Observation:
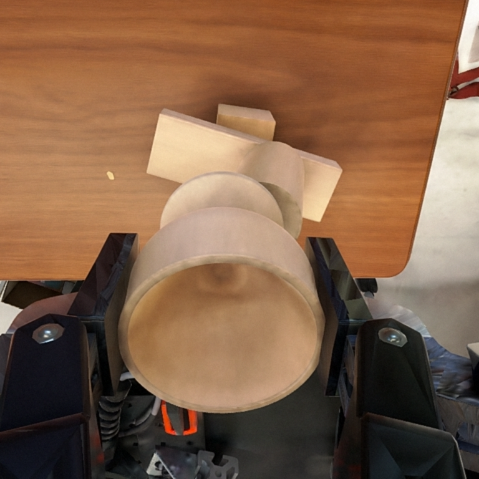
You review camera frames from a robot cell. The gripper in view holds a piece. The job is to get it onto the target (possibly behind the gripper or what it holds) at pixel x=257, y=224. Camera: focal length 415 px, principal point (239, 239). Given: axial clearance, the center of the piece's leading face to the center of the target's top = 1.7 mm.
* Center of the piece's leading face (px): (222, 227)
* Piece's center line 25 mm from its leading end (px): (222, 266)
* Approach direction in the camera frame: [-0.02, -0.46, 0.89]
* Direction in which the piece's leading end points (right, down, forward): [-0.04, -0.48, 0.88]
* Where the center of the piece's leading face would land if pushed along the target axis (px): (222, 224)

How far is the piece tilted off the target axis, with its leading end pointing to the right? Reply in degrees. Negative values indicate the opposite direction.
-1.0

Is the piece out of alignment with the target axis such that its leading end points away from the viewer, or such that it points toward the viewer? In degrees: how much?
1.2° toward

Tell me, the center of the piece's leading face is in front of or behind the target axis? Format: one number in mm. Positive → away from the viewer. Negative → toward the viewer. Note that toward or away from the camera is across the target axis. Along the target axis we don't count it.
-0.7

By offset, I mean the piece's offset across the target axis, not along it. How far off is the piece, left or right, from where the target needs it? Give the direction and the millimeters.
12.2 mm left

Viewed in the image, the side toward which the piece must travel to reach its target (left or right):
Right
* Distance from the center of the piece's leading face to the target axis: 12.2 mm
